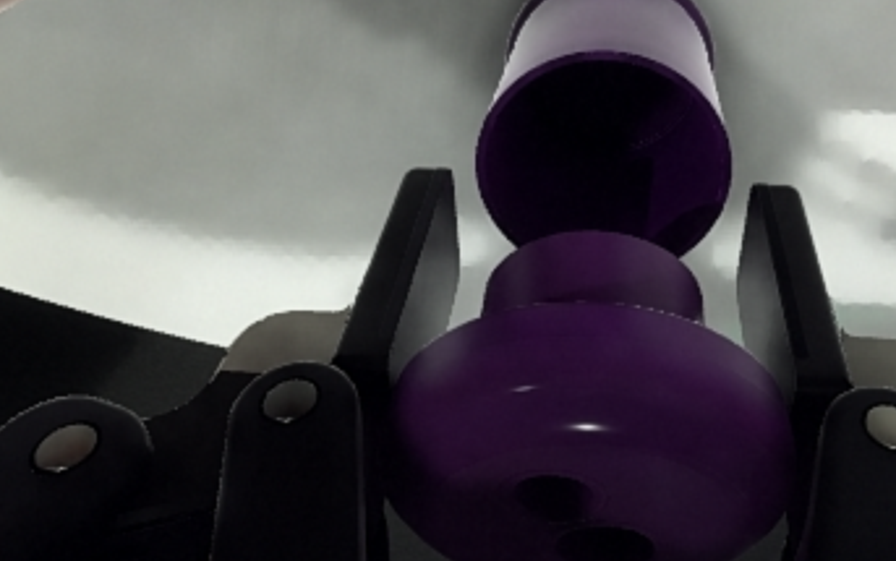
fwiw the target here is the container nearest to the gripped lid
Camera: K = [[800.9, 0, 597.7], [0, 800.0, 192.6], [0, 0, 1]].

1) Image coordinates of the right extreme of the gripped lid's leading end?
[702, 313]

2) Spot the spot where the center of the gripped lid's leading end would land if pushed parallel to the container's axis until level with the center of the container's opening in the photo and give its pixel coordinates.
[601, 192]

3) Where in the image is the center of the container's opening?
[603, 174]

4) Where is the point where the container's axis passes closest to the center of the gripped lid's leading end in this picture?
[595, 286]

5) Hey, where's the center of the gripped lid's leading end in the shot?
[593, 307]

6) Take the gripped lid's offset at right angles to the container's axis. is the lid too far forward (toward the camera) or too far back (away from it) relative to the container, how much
too far back, 3 mm

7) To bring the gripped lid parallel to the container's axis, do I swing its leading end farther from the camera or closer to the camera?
Farther

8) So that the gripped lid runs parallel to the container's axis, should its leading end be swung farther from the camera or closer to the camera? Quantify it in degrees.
Farther, 14°

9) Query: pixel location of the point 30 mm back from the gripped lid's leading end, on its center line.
[584, 529]

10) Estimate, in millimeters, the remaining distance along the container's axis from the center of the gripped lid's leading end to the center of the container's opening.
32 mm

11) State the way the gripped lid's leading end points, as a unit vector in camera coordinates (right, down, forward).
[0.03, -0.68, 0.74]
